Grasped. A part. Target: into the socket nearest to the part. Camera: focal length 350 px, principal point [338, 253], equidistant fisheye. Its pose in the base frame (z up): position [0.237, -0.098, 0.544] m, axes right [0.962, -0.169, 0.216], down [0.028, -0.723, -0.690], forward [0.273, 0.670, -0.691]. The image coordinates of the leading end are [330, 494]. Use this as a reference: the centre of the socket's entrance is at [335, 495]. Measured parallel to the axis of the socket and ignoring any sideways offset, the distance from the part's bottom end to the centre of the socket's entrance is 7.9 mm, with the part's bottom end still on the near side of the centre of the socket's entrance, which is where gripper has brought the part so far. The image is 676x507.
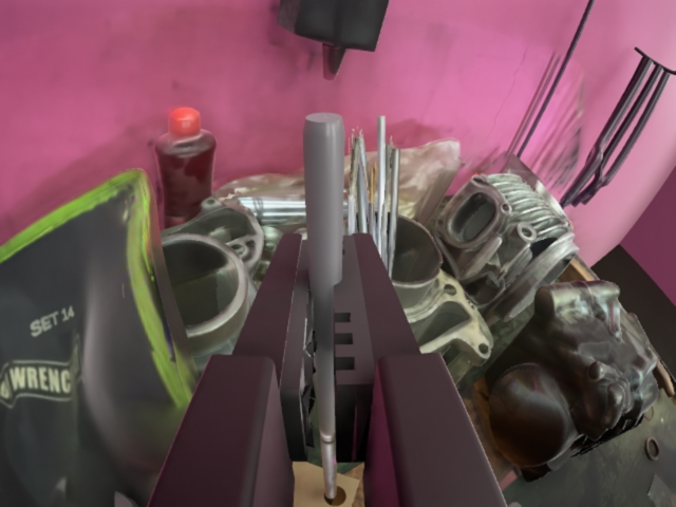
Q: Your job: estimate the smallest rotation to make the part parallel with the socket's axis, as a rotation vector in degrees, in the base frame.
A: [9, 10, 0]
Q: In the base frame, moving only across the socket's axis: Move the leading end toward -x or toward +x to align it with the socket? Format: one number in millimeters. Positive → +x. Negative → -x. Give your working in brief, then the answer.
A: Move to the right ≈ 3.8 mm, along [0.98, -0.17, 0.00]
Move toward the bottom of the picture ≈ 0.0 mm, along [-0.17, -0.98, 0.00]
x: 3.8 × 0.98 + 0.0 × -0.17 = 3.7 mm
=> +3.7
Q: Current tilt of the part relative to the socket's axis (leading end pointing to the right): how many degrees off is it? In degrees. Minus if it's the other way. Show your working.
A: Leading end at [330, 494]
50 mm back along its center line: [329, 465]
If it were straight, that would be at [359, 481]
The difference has a component of 28.7 px to the left
At about 2.83 px/mm, that's 28.7 / 2.83 = 10.1 mm
Its back end leans asin(10.1 / 50) = 12° that way, so its leading end points to the right
=> +12
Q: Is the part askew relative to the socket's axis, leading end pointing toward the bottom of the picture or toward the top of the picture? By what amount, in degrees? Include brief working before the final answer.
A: Leading end at [330, 494]
50 mm back along its center line: [329, 465]
If it were straight, that would be at [359, 481]
The difference has a component of 15.9 px toward the top of the picture
At about 2.68 px/mm, that's 15.9 / 2.68 = 5.9 mm
Its back end leans asin(5.9 / 50) = 7° that way, so its leading end points toward the bottom of the picture
=> Down, 7°
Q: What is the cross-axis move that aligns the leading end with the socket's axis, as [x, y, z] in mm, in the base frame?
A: [3.8, -0.6, 0.0]
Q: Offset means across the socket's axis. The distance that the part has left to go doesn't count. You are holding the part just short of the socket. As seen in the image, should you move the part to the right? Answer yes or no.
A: Yes
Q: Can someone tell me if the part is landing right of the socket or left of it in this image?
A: It's landing left of it.
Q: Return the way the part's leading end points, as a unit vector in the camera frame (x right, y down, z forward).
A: [-0.01, 0.79, 0.62]
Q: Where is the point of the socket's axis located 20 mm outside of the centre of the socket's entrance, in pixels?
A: [344, 492]
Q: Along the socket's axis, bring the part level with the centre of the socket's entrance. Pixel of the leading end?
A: [327, 495]
